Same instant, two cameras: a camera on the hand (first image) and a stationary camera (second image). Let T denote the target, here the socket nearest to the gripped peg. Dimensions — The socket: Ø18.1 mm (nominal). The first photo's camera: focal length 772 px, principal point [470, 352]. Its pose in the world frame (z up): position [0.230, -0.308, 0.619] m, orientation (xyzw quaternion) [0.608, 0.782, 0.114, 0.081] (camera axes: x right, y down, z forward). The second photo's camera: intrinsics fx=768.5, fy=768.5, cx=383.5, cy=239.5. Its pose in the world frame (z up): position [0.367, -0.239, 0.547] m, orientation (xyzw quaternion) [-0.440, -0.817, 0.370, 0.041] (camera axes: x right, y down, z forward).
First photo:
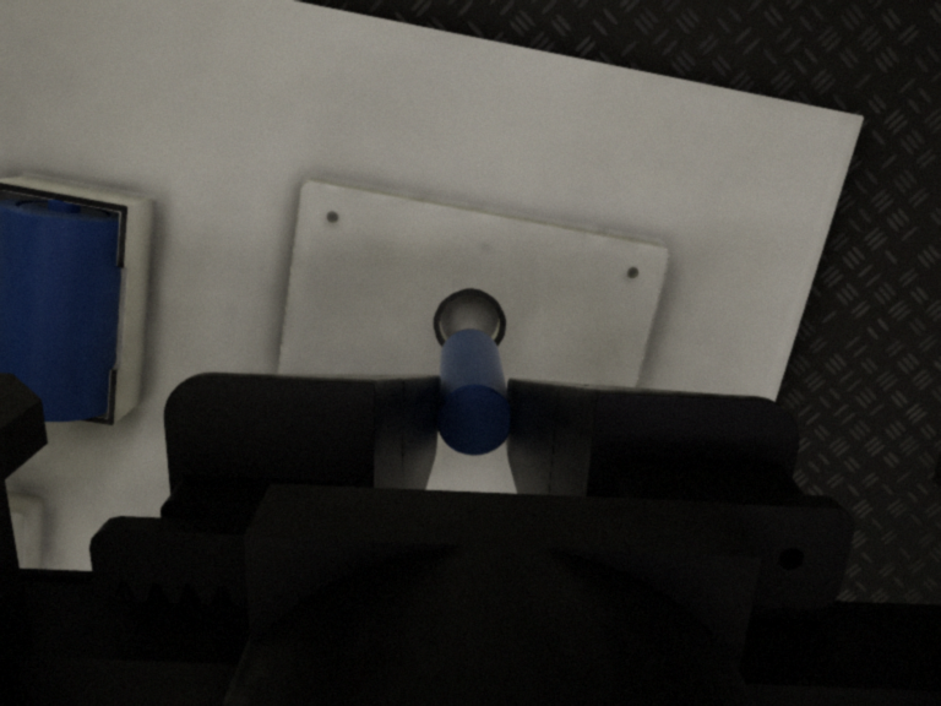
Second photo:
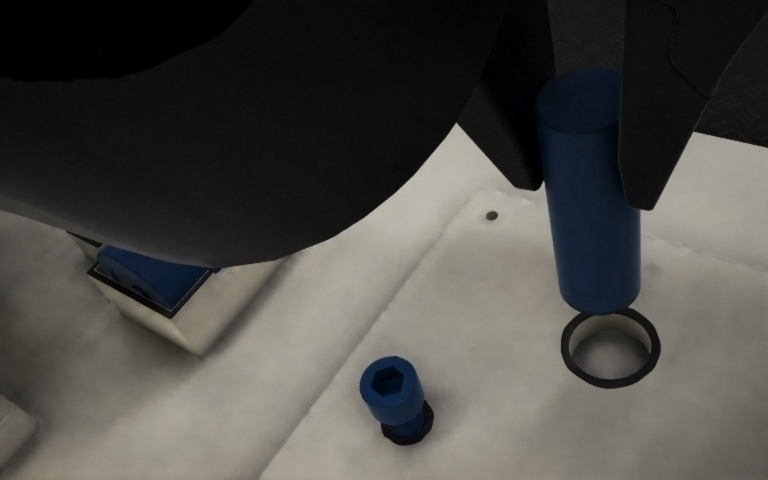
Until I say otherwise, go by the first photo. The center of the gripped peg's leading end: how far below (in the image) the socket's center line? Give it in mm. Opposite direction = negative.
3
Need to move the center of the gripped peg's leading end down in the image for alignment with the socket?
no
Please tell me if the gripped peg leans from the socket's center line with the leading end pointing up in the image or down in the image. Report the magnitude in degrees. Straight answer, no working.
0°
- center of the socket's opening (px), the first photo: [469, 324]
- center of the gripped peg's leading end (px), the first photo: [469, 356]
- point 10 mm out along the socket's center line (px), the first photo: [469, 332]
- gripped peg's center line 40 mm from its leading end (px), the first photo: [473, 407]
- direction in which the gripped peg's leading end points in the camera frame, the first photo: [-0.02, -0.27, 0.96]
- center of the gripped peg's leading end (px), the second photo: [599, 284]
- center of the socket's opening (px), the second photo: [609, 344]
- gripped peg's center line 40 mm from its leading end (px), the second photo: [588, 138]
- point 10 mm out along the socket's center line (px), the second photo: [607, 319]
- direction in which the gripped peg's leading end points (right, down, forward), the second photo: [0.25, 0.64, 0.73]
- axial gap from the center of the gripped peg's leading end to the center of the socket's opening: 26 mm
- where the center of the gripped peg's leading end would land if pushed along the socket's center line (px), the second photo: [605, 353]
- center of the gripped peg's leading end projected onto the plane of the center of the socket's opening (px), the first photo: [469, 332]
